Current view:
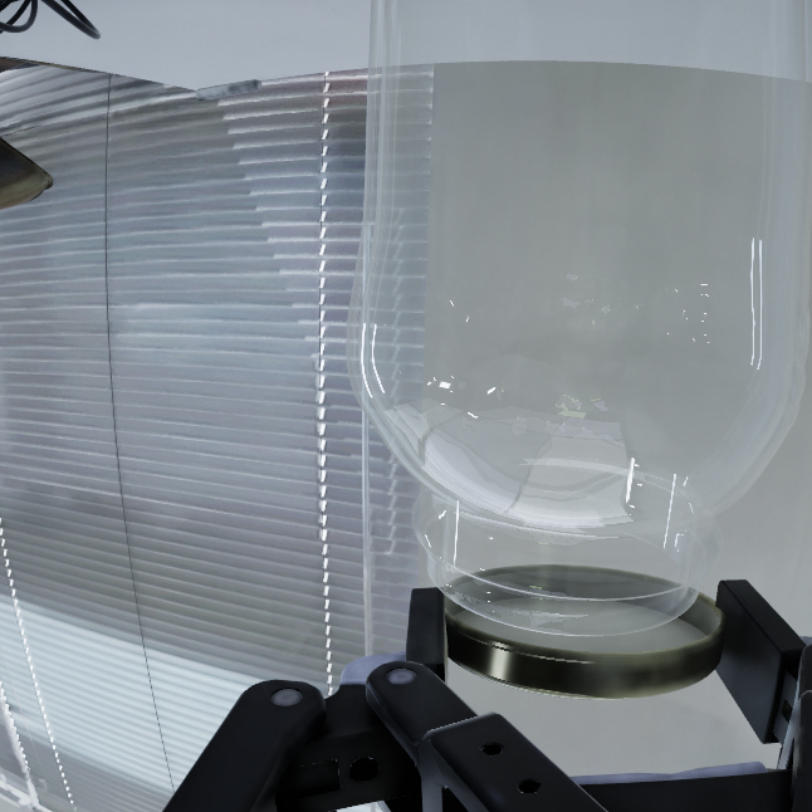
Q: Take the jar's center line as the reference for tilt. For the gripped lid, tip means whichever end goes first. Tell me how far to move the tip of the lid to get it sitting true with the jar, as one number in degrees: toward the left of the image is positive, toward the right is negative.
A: -3°
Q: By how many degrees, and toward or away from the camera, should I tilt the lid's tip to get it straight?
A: 11 degrees, toward the camera.
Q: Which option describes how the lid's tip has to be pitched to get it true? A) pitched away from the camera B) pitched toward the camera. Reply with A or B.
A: B
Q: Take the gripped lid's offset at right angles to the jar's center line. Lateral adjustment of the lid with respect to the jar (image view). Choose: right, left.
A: Left
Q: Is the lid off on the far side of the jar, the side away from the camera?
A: Yes
